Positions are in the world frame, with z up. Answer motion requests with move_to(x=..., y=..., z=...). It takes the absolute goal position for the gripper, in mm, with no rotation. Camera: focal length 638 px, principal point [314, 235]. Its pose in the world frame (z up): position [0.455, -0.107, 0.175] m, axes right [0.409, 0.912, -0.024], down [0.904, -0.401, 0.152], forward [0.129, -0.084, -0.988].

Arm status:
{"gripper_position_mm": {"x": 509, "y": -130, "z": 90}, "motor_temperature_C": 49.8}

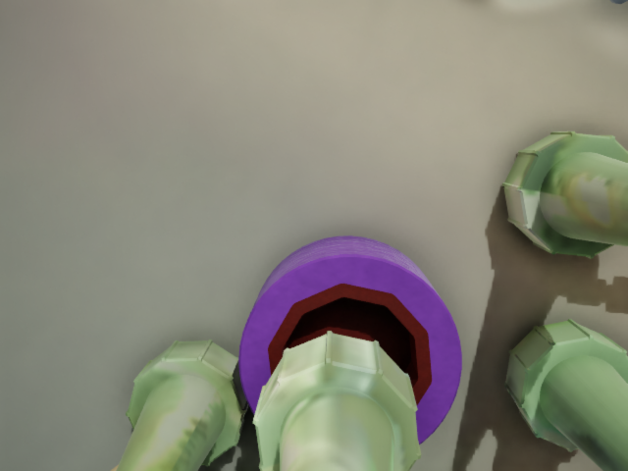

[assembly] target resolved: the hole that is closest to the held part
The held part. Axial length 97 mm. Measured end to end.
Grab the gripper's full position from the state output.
{"x": 509, "y": -130, "z": 90}
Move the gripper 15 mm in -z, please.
move_to(x=509, y=-130, z=75)
